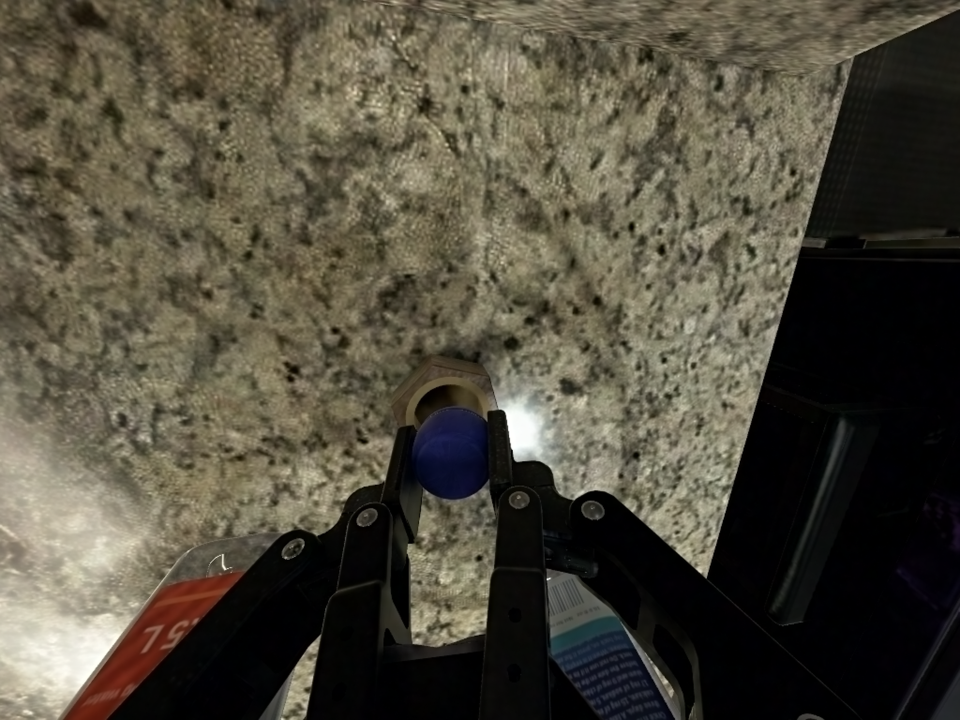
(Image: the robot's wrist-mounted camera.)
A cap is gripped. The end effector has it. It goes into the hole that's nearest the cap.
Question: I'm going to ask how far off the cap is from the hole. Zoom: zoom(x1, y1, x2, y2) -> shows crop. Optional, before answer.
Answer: zoom(360, 370, 510, 520)
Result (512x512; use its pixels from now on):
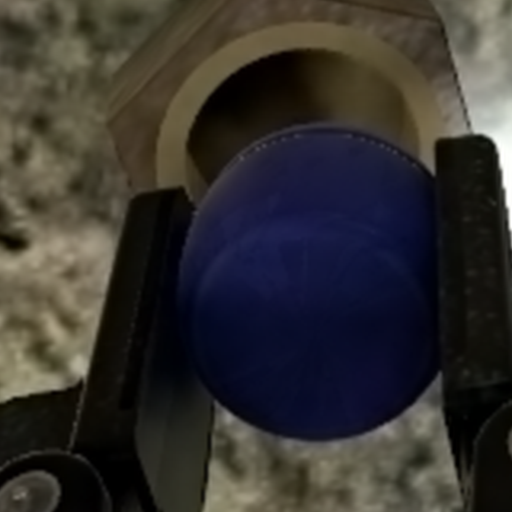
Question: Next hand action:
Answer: Swing the cap's back end 9.8 deg right and 3.6 deg away from the camera, pivoting on its leading end. Move the cap 1.0 mm left and 1.4 mm away from the camera. Then push it straight in.
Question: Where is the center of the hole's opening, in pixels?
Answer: (304, 159)
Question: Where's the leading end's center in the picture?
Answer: (329, 235)
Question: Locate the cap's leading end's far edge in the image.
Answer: (352, 344)
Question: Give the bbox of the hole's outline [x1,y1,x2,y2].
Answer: [184, 48, 420, 265]
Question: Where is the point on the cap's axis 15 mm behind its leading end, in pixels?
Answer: (320, 301)
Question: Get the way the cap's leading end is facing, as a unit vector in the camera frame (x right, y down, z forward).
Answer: [0.00, -0.26, 0.97]
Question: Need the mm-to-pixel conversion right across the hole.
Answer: 7.3
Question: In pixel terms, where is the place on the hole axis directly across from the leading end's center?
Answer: (323, 247)
